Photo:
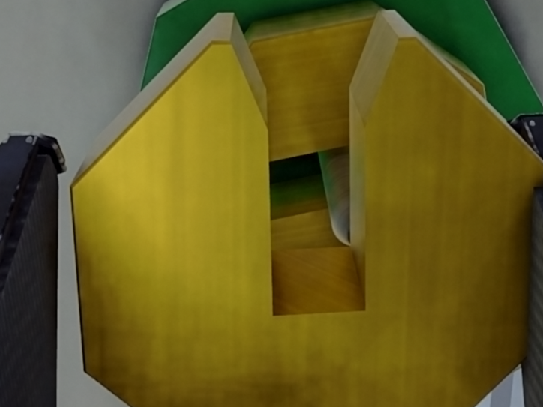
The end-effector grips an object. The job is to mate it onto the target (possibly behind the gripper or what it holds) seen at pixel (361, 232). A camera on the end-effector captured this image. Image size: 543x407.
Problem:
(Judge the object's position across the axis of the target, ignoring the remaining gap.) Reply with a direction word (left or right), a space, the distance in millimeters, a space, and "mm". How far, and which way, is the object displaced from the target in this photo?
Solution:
left 4.3 mm
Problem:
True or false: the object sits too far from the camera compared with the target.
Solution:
False
